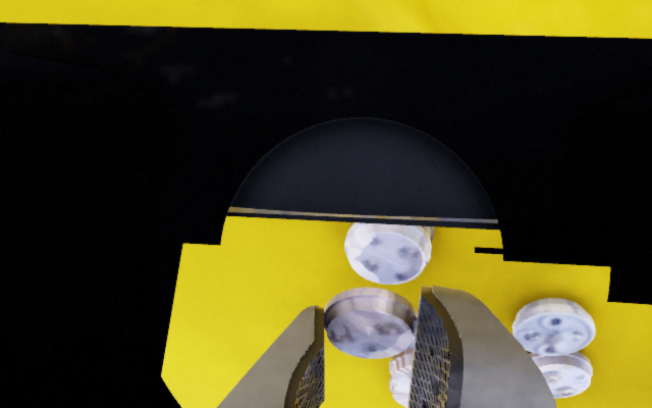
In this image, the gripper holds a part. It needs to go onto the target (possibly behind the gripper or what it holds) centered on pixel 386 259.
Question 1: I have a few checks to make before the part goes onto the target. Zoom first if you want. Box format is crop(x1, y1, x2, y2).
crop(300, 210, 480, 390)
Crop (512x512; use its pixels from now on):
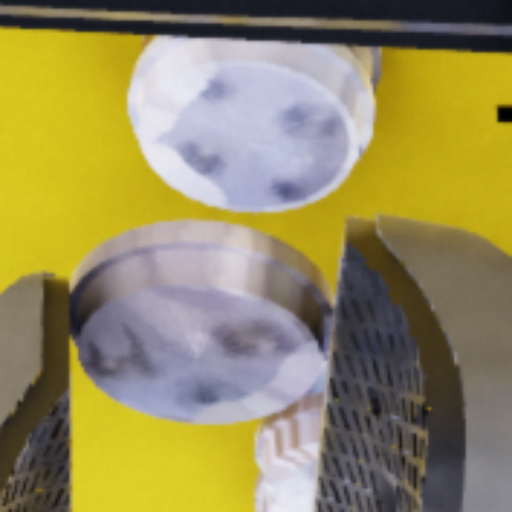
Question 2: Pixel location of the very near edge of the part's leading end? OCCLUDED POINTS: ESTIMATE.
(207, 215)
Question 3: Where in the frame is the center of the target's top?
(246, 140)
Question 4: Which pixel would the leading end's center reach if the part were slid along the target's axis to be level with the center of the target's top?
(214, 165)
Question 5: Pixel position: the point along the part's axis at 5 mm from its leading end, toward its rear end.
(198, 344)
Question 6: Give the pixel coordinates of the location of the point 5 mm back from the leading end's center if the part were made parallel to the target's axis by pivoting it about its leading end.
(195, 343)
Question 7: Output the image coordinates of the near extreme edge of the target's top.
(255, 60)
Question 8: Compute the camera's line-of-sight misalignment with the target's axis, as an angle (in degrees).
47
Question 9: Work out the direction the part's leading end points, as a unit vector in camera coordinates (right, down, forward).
[0.10, -0.67, 0.73]
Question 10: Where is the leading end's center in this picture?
(200, 300)
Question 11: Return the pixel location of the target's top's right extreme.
(360, 153)
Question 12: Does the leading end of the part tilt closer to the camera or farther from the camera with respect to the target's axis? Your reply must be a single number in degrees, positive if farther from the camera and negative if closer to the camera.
-1
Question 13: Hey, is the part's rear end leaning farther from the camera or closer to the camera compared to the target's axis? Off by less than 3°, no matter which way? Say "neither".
neither
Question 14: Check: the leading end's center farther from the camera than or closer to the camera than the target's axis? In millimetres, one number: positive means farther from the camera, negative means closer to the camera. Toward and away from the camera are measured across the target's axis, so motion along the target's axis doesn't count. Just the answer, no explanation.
4
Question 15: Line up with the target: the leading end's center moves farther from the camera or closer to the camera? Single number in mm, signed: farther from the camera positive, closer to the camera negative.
-4
